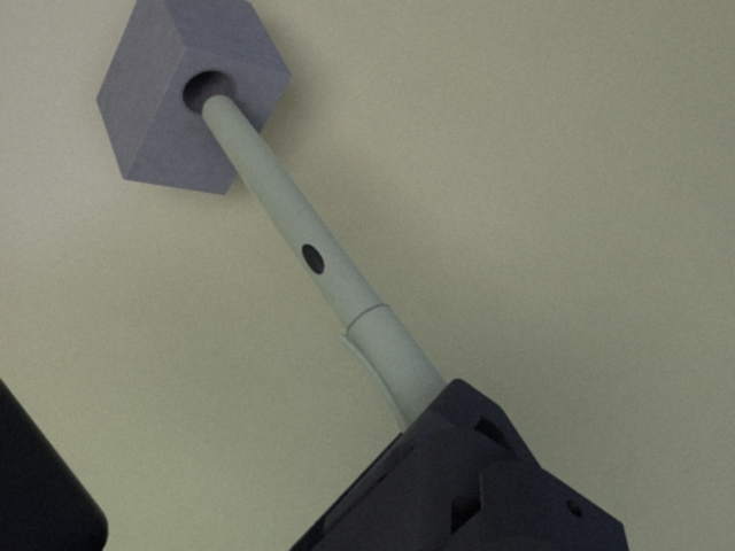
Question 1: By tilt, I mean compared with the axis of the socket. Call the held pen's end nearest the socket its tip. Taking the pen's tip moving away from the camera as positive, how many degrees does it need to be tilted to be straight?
8°
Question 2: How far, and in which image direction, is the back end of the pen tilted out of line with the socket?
8° to the right
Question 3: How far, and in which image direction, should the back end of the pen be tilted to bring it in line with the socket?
8° to the left
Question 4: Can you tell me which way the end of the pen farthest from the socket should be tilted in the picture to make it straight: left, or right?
Left
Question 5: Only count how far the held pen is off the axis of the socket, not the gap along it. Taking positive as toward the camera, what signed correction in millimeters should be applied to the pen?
+3 mm
